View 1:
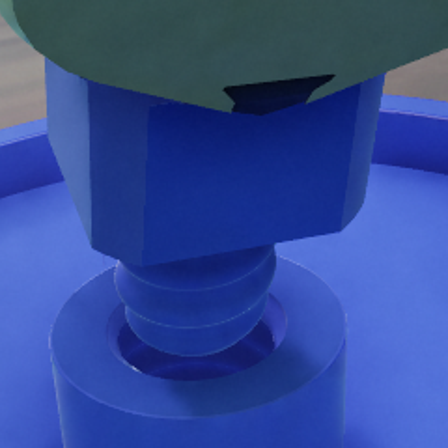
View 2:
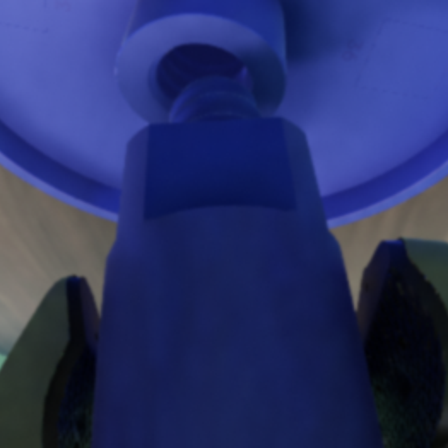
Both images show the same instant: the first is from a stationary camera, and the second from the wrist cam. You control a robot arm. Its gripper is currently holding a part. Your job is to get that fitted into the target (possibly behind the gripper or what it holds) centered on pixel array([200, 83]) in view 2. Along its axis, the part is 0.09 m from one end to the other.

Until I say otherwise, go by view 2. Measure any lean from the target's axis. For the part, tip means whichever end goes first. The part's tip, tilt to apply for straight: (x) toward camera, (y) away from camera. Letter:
x
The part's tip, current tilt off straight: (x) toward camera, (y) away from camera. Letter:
y
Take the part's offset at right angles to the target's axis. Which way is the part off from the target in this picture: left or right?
right
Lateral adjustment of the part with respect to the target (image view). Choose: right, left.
Left
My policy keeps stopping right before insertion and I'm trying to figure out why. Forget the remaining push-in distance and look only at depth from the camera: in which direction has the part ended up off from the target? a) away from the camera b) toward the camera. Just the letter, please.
a
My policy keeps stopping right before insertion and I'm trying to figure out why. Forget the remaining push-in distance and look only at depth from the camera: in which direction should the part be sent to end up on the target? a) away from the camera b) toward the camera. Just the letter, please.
b
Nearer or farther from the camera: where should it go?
nearer
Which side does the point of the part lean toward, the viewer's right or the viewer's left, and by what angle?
The viewer's left, 6°
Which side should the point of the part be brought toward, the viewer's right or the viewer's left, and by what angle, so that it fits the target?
The viewer's right, 6°
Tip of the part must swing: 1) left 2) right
2
